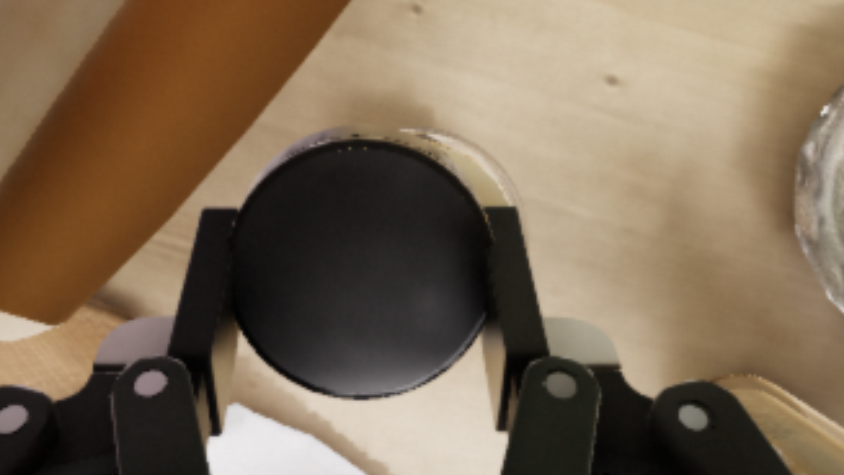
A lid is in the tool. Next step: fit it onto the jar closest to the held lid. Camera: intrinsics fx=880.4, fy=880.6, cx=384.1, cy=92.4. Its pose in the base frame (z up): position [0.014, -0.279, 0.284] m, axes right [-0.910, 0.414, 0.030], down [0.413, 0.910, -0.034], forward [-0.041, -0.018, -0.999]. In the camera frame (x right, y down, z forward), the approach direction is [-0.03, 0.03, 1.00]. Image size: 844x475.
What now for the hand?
Tilt the lid's rear end 10.6 deg up in the image, pivoting on its leading end. Move the lid 0.012 m right. Then push it straight on.
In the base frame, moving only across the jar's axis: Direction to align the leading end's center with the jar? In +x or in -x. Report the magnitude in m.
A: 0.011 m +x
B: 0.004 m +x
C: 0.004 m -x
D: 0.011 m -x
D
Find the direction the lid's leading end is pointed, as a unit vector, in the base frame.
[-0.10, -0.16, -0.98]
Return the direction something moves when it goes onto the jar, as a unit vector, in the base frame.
[0.00, 0.00, -1.00]
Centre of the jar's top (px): (420, 242)
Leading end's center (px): (362, 250)
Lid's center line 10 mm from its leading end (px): (361, 267)
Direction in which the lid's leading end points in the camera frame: [-0.01, -0.15, 0.99]
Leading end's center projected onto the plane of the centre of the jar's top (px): (361, 243)
